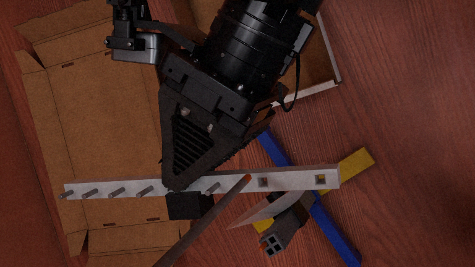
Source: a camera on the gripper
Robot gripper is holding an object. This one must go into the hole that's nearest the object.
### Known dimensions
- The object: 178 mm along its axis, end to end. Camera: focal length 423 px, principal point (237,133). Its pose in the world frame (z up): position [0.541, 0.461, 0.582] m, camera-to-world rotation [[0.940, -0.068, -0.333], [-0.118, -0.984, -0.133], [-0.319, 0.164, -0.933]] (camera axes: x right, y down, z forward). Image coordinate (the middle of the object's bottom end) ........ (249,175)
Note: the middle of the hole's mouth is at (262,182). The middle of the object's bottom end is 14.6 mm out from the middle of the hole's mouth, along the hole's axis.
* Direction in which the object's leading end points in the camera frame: [0.30, -0.19, 0.93]
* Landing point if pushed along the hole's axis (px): (255,170)

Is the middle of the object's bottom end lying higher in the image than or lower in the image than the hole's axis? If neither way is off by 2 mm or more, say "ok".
Higher

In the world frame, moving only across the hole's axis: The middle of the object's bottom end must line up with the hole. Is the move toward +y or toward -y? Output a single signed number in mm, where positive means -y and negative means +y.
8.8

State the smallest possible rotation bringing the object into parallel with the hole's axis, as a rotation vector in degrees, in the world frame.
[-2, -1, 0]

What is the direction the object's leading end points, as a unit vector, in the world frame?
[-0.01, 0.03, -1.00]

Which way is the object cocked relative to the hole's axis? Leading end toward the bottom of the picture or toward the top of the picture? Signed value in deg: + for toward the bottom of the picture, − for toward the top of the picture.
-1

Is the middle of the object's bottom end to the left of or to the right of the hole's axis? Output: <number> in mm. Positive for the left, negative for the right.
5.1

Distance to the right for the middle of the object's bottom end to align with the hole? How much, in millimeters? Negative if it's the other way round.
5.1

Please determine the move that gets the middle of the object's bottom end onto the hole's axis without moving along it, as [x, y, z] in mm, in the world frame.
[4.1, -8.8, 0.0]

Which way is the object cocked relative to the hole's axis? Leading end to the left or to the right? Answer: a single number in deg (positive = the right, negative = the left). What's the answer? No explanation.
-1
